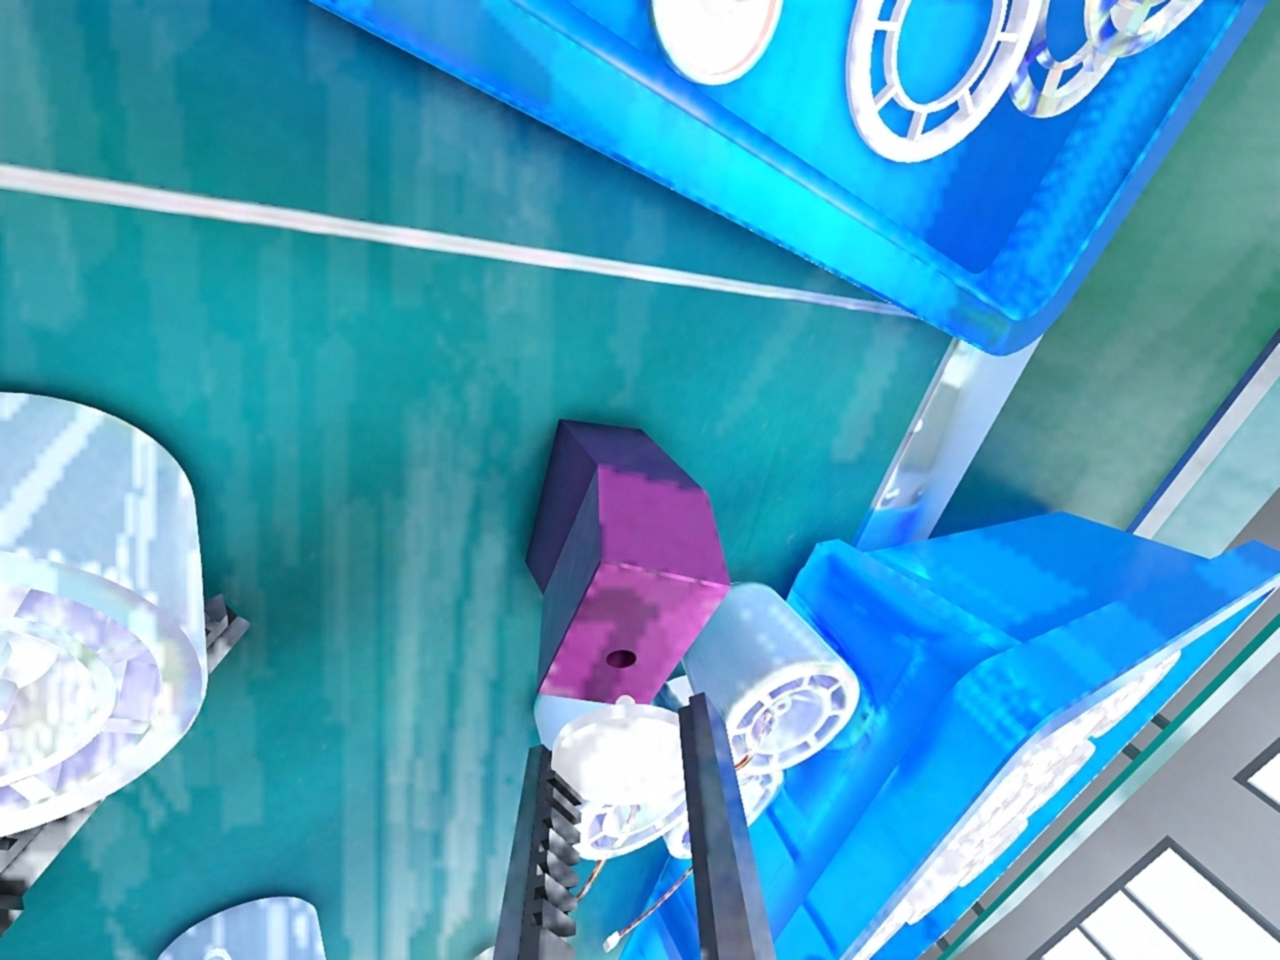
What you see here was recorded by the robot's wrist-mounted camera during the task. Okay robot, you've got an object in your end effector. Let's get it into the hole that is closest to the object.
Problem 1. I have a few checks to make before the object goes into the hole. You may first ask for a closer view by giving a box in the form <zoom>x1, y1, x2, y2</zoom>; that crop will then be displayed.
<zoom>530, 590, 710, 770</zoom>
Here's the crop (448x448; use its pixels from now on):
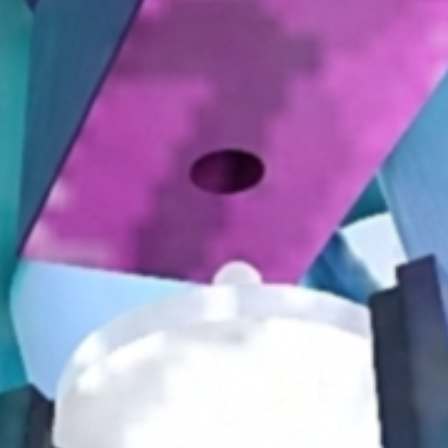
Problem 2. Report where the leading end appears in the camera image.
[237, 272]
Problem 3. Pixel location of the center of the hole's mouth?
[227, 172]
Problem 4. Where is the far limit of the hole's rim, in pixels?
[228, 194]
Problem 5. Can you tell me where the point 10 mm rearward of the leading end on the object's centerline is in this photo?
[240, 368]
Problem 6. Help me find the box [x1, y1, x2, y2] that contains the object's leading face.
[212, 257, 261, 287]
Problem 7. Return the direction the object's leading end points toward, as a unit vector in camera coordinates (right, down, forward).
[-0.05, -0.54, 0.84]
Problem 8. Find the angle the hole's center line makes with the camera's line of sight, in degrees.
56
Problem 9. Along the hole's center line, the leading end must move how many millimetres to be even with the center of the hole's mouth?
9.7 mm
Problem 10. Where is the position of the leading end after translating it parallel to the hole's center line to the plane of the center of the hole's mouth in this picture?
[231, 183]
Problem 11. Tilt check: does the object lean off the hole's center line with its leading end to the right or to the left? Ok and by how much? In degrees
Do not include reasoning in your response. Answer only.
1° right
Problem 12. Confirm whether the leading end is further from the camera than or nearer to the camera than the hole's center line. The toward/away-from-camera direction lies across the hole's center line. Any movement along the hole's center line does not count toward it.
further
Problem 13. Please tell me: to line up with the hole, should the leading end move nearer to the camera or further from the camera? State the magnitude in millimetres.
1.9 mm nearer
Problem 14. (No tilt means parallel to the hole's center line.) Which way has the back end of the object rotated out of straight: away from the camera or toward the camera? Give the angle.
Toward the camera, 6°
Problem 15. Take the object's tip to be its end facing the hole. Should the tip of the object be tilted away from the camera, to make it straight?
No
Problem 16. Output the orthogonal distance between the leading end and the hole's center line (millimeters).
2.0
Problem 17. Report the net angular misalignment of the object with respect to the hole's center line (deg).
6
